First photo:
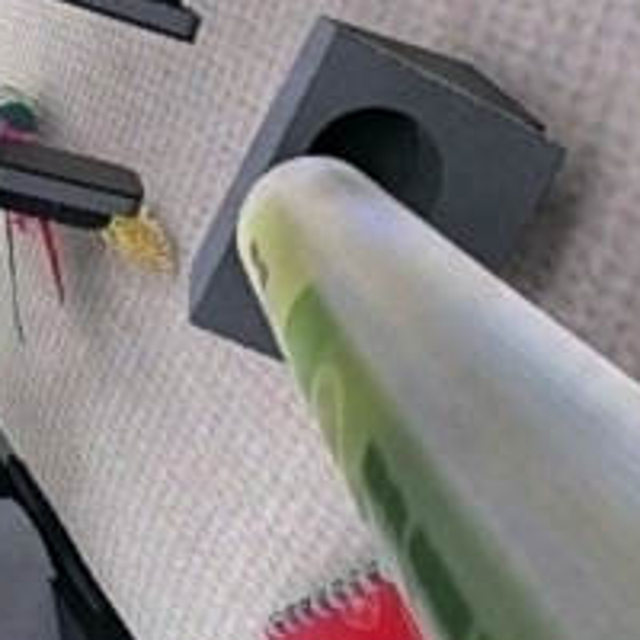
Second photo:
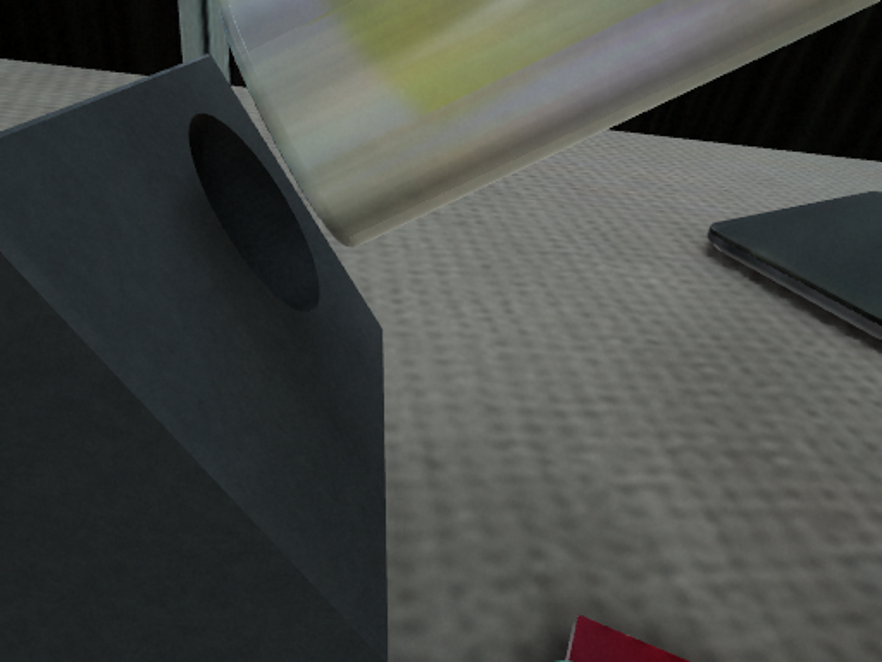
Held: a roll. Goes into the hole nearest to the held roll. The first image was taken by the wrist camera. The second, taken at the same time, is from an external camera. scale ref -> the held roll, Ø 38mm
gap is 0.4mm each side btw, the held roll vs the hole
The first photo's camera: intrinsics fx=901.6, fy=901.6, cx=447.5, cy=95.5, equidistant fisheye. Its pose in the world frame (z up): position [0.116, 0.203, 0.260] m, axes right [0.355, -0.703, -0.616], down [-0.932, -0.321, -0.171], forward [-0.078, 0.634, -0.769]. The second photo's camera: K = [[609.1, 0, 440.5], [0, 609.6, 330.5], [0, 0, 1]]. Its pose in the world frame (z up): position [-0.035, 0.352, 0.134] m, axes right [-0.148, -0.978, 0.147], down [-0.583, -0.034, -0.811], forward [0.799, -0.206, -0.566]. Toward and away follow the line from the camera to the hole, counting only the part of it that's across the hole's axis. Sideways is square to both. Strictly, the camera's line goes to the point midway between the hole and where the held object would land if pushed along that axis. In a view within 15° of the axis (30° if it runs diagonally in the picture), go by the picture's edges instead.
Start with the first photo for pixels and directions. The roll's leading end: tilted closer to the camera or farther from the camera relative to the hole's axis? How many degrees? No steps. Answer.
1° farther
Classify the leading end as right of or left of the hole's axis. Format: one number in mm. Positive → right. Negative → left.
-20
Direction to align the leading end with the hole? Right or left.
right
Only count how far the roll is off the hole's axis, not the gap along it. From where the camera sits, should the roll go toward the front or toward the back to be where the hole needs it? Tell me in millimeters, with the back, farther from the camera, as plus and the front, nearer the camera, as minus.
-1 mm
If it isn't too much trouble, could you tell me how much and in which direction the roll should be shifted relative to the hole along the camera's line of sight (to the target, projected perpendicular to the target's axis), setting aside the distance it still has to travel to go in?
1 mm toward the camera
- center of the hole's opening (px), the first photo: (372, 177)
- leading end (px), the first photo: (311, 229)
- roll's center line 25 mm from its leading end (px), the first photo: (333, 257)
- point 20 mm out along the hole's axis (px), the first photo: (386, 198)
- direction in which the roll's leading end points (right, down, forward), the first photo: [-0.34, -0.11, 0.93]
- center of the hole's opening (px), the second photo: (262, 215)
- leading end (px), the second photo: (286, 132)
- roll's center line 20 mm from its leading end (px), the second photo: (411, 72)
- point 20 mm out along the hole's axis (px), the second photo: (359, 164)
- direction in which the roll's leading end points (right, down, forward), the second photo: [-0.91, 0.42, 0.03]
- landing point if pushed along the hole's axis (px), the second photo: (197, 180)
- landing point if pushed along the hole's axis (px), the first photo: (305, 211)
